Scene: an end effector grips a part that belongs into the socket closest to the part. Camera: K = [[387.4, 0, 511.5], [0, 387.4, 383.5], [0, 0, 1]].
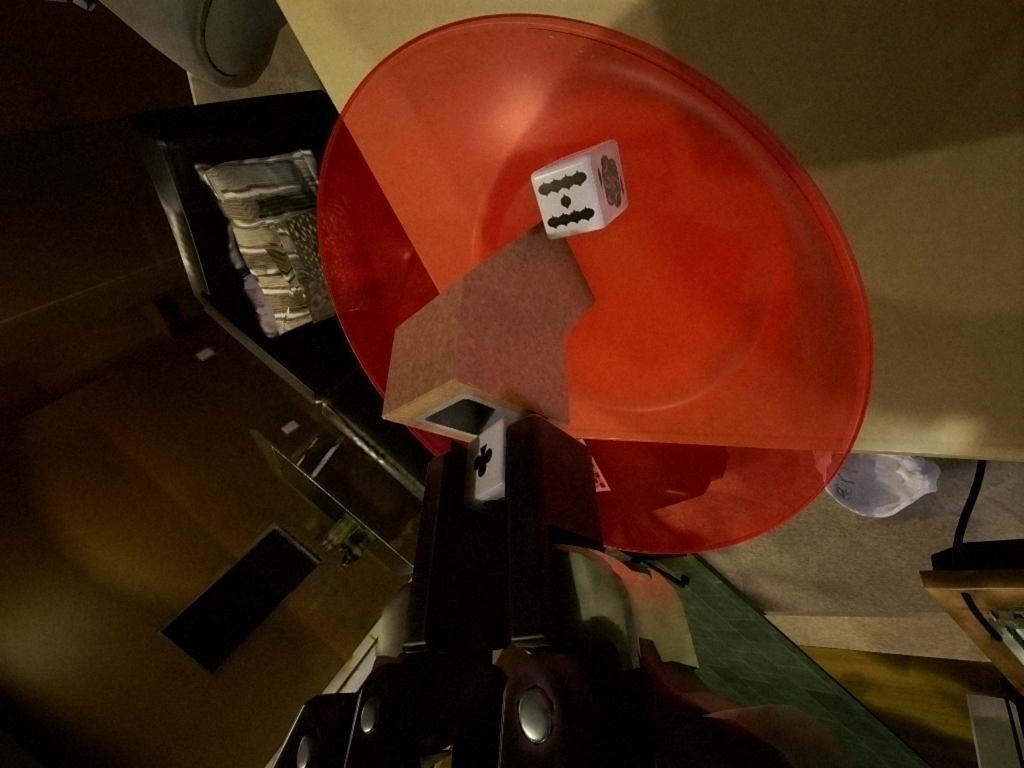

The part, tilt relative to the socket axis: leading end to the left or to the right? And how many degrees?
1° right
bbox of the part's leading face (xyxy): [463, 412, 562, 462]
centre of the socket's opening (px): (472, 419)

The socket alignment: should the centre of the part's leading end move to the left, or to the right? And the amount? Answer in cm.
0.95 cm left

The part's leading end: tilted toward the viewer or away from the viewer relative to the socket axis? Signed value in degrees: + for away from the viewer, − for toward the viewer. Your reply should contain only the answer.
12

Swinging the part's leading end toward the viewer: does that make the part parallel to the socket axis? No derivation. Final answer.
yes
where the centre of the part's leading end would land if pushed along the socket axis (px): (512, 419)

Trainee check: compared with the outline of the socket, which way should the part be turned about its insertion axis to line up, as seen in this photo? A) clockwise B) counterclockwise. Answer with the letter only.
A

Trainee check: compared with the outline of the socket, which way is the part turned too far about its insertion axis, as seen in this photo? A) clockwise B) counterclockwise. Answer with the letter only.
B
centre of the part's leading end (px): (512, 439)
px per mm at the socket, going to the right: 4.2
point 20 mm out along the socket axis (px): (468, 506)
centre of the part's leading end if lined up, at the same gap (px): (471, 438)
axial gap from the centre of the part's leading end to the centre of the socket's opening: 0.49 cm
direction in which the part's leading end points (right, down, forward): [0.01, -0.78, 0.62]
